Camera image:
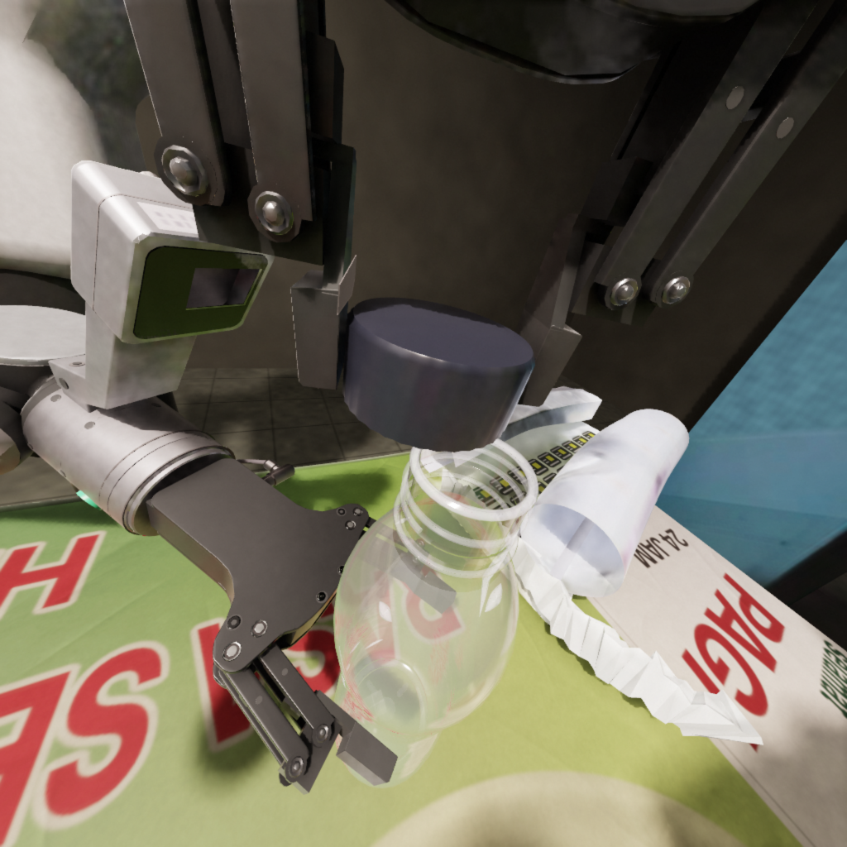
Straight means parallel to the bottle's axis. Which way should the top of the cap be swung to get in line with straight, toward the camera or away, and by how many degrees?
Away from the camera, 2°
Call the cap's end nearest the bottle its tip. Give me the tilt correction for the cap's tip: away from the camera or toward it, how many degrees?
Toward the camera, 2°
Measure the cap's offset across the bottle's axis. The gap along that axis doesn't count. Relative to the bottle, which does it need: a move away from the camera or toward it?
toward
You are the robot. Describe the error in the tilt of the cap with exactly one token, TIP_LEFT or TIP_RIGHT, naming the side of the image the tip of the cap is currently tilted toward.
TIP_LEFT
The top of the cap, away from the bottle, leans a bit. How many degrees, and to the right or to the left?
2° to the right
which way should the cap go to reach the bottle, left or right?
right
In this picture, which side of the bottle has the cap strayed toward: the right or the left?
It has strayed toward the left.
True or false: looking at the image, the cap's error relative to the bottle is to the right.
False
